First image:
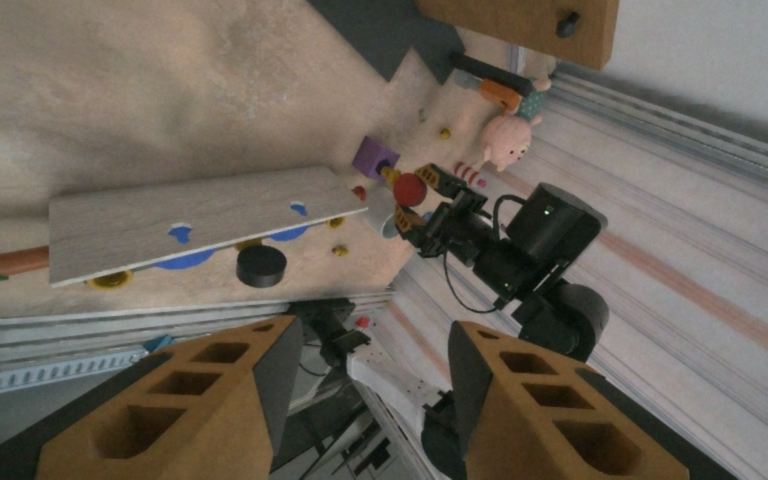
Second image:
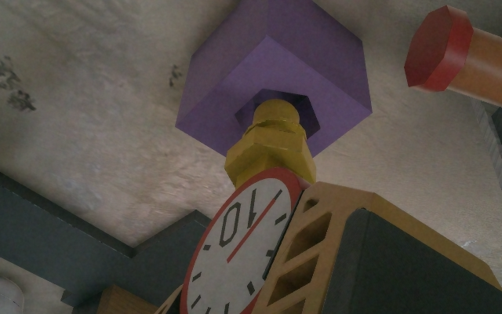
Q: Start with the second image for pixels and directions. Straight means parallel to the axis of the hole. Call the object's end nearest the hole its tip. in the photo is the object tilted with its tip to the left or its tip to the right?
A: right
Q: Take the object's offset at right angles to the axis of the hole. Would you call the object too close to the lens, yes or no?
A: Yes
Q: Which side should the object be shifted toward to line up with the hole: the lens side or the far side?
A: the far side
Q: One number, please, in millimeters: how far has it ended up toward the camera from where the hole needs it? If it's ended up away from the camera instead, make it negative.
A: +5.0 mm
